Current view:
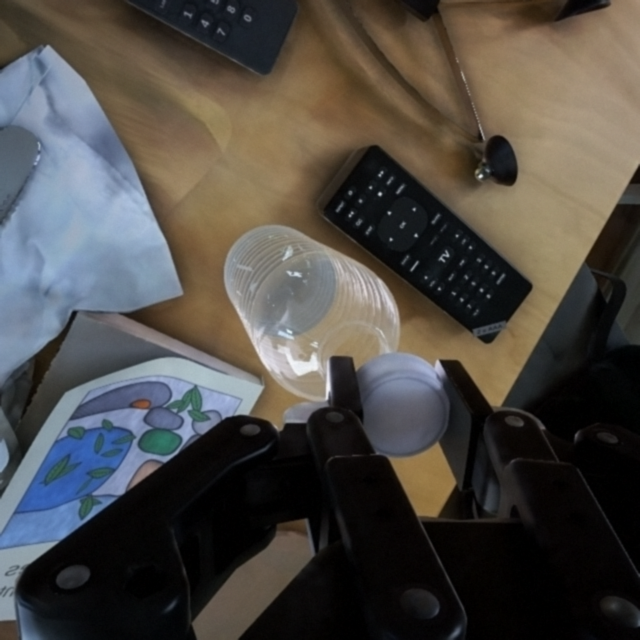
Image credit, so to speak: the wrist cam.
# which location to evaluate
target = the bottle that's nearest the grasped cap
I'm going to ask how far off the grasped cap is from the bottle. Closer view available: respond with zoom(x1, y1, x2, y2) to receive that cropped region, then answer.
zoom(270, 290, 480, 500)
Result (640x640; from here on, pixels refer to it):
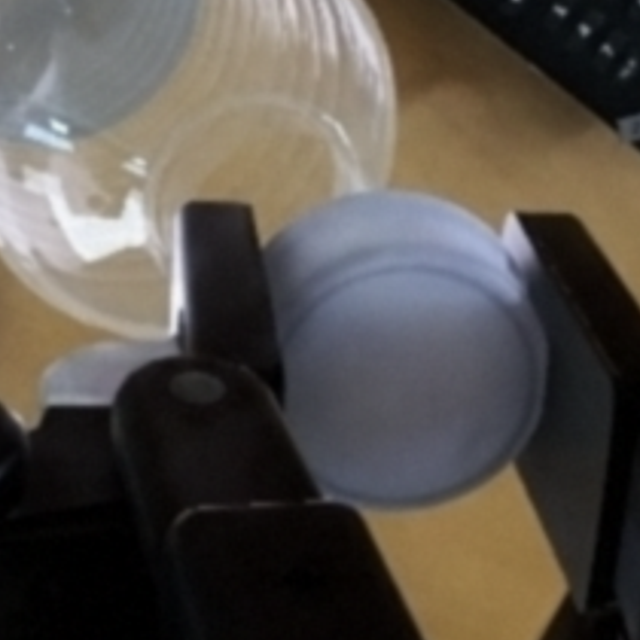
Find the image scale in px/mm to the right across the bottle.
8.0
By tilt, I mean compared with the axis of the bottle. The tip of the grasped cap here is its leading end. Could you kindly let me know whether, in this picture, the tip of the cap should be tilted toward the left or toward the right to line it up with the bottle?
The tip should be tilted toward the left.
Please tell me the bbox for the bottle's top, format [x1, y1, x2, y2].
[147, 94, 364, 313]
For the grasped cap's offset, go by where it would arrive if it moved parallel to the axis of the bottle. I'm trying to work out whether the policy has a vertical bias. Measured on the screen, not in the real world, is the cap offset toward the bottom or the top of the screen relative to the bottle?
Top
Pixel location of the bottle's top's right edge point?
x=366, y=196
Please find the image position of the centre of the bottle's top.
x=257, y=205
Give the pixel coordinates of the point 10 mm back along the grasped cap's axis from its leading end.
x=397, y=377
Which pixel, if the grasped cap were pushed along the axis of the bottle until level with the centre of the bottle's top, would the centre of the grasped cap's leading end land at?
x=240, y=186
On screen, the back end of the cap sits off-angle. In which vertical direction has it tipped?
Down
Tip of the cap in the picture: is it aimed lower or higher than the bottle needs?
higher
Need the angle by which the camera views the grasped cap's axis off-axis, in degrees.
28°
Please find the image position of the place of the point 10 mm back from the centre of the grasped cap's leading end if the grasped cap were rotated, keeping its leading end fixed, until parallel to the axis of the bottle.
x=421, y=369
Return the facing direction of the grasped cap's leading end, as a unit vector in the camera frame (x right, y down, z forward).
[-0.03, -0.32, 0.95]
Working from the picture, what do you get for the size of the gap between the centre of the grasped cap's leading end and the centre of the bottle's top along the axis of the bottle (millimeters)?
44.2 mm
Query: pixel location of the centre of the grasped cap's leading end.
x=379, y=326
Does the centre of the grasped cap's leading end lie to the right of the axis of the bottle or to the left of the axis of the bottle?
Left
